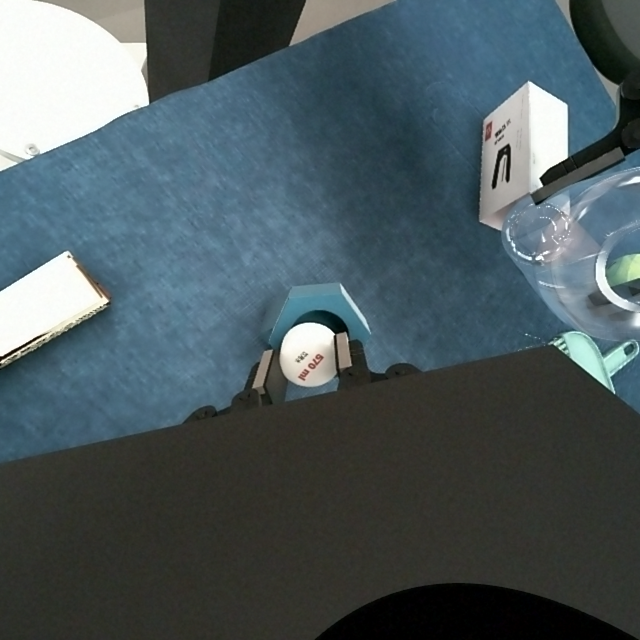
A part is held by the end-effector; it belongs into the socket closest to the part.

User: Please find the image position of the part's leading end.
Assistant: [310, 347]

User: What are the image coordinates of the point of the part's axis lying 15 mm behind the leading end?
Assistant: [309, 362]

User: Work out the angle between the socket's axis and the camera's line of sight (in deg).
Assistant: 21°

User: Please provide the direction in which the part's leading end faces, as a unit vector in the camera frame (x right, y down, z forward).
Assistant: [0.01, -0.45, 0.89]

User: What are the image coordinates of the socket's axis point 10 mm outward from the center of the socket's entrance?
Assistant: [319, 345]

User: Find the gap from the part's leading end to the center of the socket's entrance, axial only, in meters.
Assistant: 0.0030 m

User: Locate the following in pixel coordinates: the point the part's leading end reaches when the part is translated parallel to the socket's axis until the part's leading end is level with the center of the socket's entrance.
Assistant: [310, 345]

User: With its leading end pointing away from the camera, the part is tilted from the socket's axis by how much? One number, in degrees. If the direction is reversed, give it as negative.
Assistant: -8

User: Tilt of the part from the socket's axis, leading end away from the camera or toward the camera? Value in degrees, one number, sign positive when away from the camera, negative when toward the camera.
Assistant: -8

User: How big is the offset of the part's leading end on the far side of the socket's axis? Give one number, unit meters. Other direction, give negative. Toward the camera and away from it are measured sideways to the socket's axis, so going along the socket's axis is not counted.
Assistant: 0.0044

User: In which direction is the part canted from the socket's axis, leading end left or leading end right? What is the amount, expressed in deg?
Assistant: 0°

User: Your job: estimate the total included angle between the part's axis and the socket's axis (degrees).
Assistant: 8°
